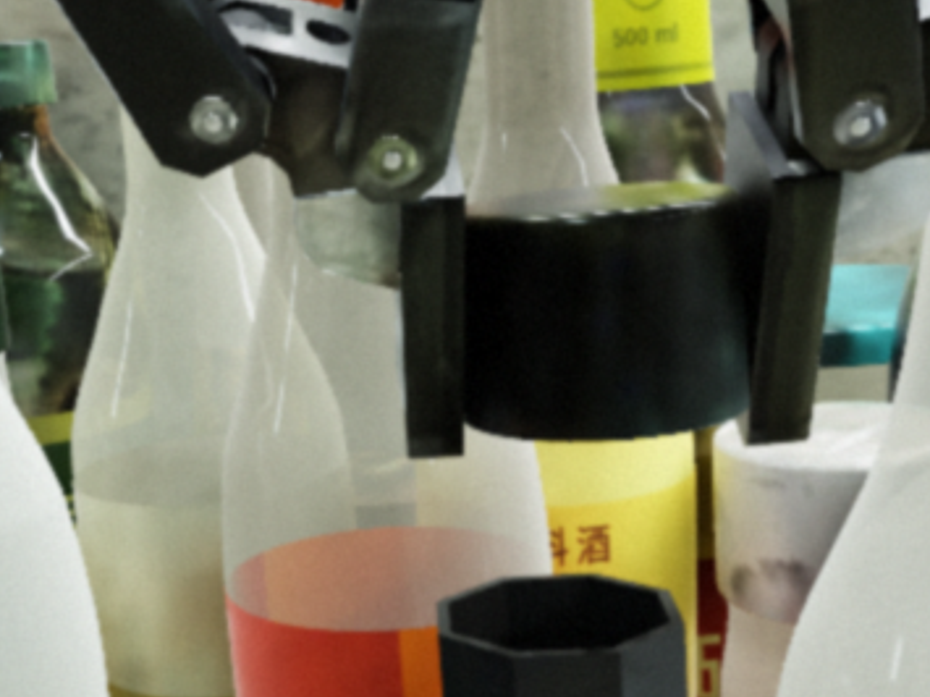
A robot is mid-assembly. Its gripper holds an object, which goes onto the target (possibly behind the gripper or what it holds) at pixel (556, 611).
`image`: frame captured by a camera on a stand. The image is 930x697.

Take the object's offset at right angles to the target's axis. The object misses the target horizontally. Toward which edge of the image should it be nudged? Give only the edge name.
left
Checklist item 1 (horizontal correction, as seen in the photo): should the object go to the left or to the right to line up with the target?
Left
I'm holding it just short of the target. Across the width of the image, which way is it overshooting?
To the right.
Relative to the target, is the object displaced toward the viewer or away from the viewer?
Away from the viewer
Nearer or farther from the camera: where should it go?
nearer
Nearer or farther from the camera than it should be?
farther
